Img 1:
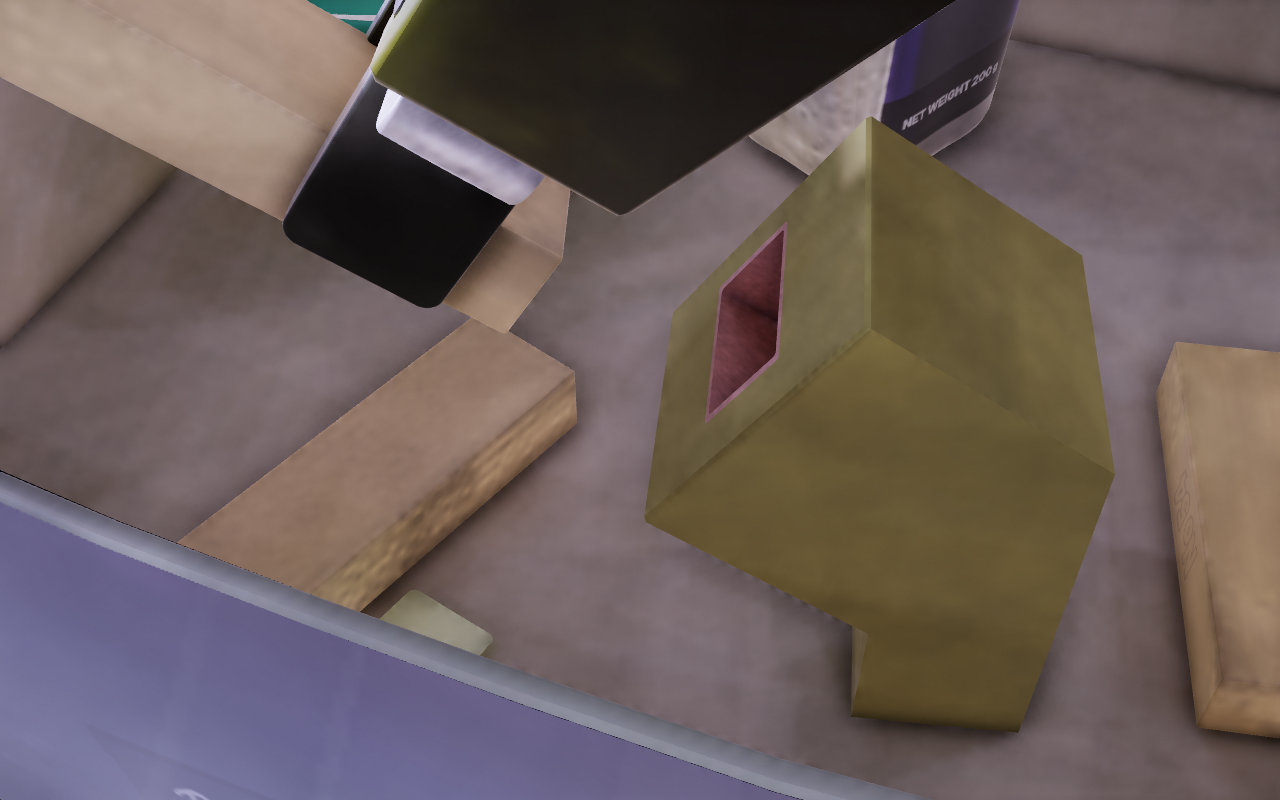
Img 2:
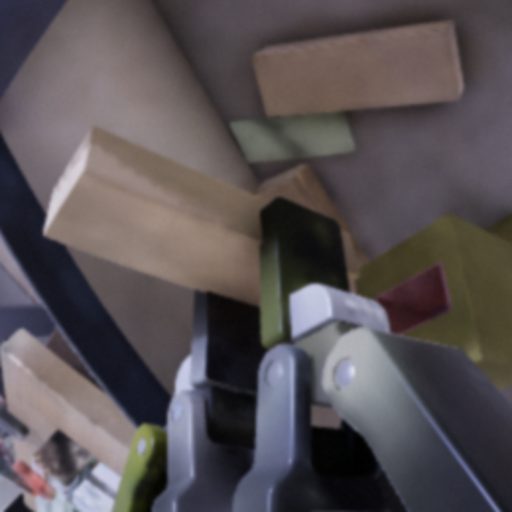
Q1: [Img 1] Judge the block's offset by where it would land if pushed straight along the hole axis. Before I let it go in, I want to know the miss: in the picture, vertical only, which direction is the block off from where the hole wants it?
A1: Down
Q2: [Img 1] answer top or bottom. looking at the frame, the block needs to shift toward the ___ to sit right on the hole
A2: top
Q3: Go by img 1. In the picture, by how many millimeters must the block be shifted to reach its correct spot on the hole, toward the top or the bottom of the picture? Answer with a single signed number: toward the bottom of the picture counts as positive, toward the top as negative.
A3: -4.6 mm
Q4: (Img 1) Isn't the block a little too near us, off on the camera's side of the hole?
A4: Yes
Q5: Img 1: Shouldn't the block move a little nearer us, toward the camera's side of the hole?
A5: No
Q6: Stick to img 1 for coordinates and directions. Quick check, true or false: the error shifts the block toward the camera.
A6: True
